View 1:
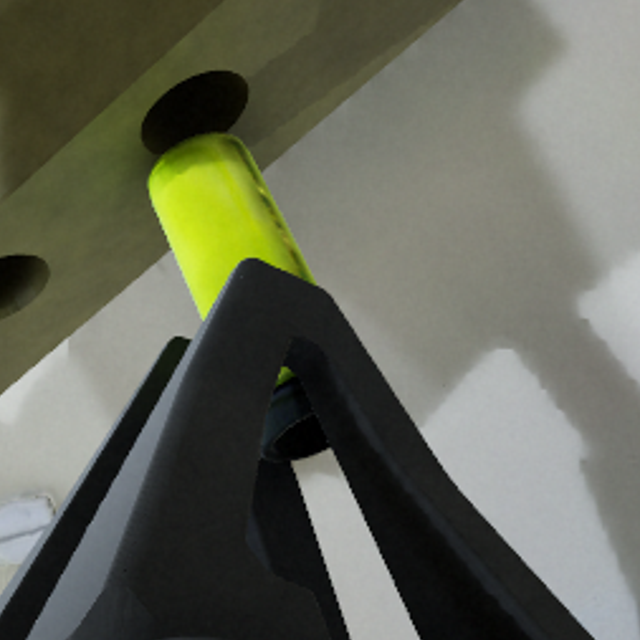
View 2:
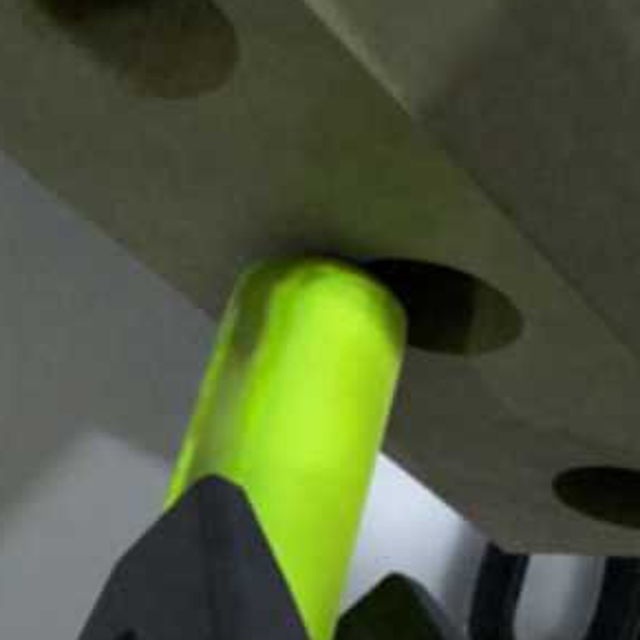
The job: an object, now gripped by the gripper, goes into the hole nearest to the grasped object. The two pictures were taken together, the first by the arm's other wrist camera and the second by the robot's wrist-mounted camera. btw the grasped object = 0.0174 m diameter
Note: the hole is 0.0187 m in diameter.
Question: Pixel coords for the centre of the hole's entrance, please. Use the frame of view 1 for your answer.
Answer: (195, 114)
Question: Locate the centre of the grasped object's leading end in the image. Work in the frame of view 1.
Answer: (195, 164)
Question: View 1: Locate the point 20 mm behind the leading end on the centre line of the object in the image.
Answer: (242, 265)
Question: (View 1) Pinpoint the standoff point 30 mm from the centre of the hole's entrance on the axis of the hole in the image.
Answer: (290, 264)
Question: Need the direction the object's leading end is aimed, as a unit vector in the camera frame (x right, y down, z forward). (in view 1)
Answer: [-0.37, -0.74, 0.56]
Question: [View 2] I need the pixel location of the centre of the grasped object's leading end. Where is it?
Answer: (323, 301)
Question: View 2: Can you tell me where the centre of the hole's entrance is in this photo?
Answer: (427, 308)
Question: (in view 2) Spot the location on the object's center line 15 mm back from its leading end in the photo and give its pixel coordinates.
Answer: (285, 433)
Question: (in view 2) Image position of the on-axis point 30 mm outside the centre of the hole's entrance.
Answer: (353, 600)
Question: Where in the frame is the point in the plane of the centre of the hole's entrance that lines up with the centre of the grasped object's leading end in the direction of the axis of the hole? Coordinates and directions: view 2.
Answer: (329, 281)
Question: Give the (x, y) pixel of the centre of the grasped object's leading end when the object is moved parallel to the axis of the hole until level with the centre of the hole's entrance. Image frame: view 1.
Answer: (189, 154)
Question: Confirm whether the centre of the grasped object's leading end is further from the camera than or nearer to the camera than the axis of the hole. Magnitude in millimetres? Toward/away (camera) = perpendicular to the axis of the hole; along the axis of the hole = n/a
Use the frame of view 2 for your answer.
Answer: 0.2 mm nearer
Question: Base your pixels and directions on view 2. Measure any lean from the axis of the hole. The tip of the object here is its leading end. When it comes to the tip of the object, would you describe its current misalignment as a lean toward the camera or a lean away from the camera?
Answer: Away
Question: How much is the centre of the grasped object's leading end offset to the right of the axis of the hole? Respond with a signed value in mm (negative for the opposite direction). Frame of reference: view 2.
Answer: -9.9
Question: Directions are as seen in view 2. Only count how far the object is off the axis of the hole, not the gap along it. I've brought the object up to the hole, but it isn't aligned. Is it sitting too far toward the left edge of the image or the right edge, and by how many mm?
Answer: The left edge, 9.9 mm
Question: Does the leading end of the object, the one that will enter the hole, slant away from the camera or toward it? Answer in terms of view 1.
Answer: away
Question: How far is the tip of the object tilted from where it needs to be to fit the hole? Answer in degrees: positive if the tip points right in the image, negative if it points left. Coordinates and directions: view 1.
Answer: +5°
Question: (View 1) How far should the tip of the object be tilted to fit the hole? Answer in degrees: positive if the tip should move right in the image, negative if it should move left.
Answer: -5°
